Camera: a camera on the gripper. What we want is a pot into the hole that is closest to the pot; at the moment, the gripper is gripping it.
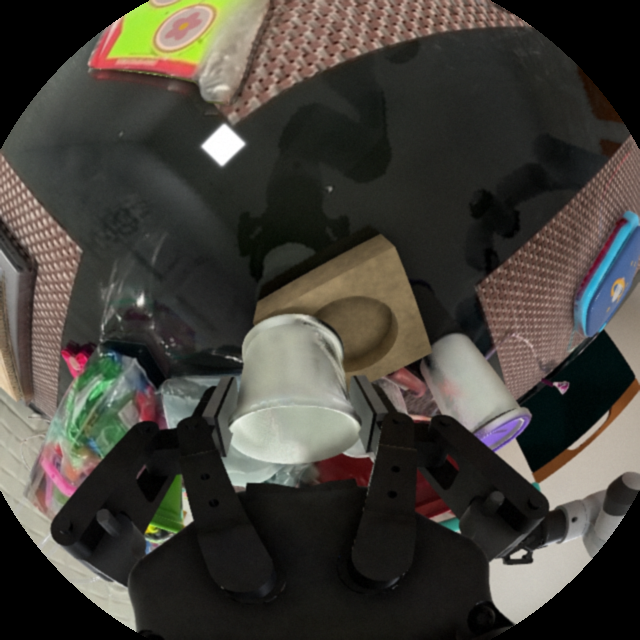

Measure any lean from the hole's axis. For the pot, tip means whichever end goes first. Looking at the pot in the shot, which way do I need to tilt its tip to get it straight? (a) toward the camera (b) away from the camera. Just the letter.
b

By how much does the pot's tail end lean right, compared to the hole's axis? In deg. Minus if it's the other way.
-1

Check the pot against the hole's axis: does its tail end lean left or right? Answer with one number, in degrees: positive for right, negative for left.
-1

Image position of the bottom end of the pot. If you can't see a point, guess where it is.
(293, 353)

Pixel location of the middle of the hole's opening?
(351, 338)

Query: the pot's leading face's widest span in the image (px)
100 px

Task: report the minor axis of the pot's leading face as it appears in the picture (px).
72 px

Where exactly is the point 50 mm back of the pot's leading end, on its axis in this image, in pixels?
(294, 422)

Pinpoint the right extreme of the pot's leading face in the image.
(343, 346)

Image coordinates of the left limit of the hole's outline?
(302, 346)

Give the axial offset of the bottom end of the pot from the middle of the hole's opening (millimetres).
7 mm

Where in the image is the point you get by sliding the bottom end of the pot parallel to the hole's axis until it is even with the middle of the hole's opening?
(292, 346)

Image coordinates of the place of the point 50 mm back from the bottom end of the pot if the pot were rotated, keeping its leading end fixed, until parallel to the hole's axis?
(295, 420)
